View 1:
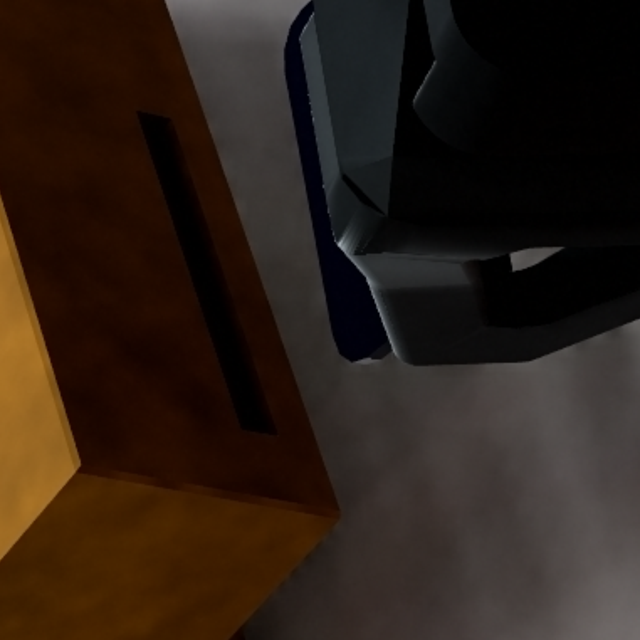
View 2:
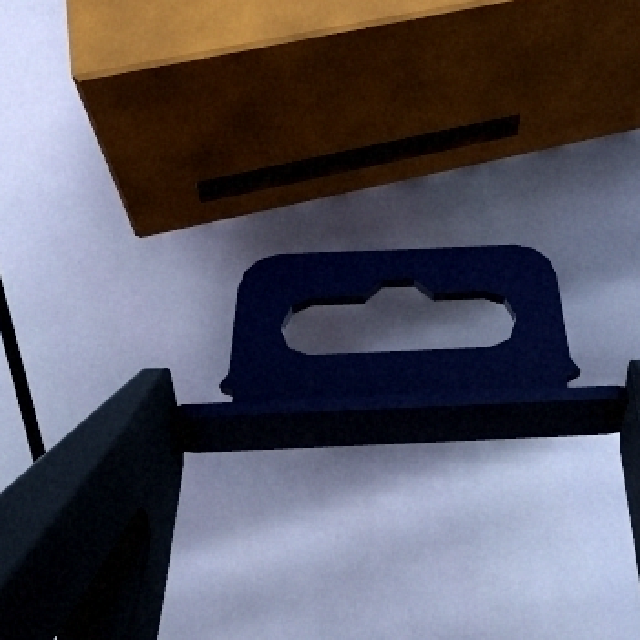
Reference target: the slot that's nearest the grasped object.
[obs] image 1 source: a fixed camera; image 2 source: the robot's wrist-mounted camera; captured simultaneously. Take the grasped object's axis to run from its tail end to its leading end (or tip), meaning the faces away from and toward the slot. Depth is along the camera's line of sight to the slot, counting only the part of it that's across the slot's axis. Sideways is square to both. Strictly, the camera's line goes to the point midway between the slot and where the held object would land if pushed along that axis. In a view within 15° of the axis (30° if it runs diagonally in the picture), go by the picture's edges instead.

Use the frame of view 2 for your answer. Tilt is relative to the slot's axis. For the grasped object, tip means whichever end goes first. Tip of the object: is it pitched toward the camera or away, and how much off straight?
Away, 7°
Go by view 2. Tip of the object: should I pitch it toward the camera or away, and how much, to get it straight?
Toward, 7°
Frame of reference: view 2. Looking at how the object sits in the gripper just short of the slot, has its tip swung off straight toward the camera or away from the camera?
Its tip has swung 7° away from the camera.
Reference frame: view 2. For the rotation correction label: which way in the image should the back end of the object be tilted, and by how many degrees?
Right, 13°
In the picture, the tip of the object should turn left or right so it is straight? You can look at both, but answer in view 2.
left
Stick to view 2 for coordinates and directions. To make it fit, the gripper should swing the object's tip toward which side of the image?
Left
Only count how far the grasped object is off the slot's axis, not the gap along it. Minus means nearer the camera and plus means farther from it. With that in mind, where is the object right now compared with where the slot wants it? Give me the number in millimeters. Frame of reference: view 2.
+8 mm
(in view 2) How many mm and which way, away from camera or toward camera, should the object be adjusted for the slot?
8 mm toward the camera.
